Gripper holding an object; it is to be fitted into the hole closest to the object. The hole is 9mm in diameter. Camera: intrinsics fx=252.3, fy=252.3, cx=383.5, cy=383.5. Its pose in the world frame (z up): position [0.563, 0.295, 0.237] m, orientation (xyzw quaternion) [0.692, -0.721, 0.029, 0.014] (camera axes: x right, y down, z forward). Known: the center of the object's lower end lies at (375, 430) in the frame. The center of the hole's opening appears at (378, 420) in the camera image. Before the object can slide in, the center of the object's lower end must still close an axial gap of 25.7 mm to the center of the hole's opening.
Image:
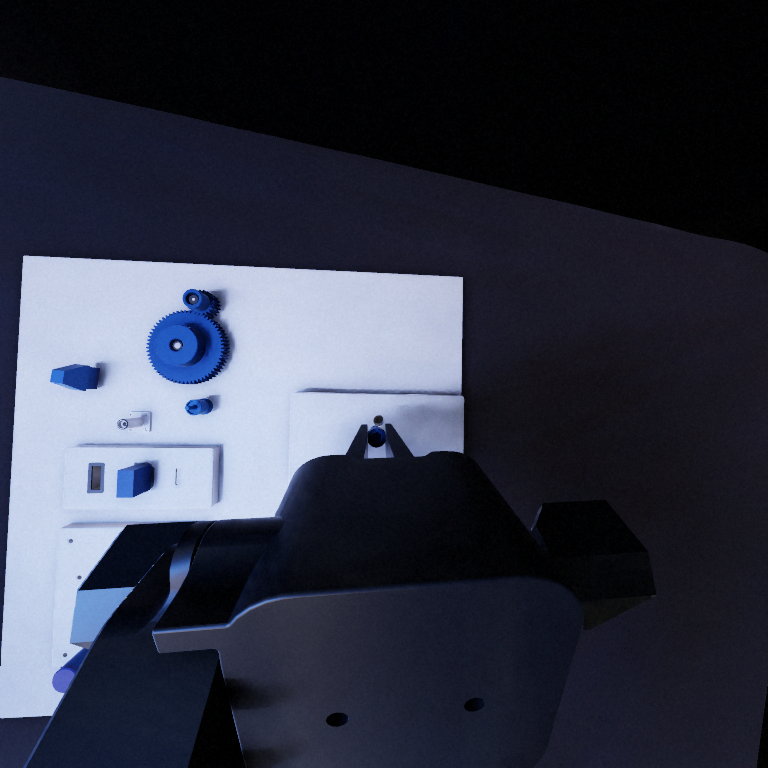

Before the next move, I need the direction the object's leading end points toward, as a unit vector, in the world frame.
[0.00, 0.01, -1.00]

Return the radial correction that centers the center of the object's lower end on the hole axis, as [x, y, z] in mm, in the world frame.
[4.3, -3.9, 0.0]

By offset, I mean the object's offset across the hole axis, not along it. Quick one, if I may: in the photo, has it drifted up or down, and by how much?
Down, 4 mm

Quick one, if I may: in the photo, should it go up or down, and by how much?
Up, 4 mm

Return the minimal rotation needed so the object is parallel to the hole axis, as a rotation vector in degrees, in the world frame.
[-1, 0, 0]

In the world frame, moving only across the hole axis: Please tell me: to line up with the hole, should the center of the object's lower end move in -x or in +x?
+x
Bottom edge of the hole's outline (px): (378, 425)
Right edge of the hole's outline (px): (384, 420)
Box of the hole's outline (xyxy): [373, 415, 383, 425]
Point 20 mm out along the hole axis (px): (379, 423)
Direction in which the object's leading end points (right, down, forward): [-0.07, 0.02, 1.00]
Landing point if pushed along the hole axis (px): (374, 425)
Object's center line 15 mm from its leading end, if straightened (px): (375, 434)
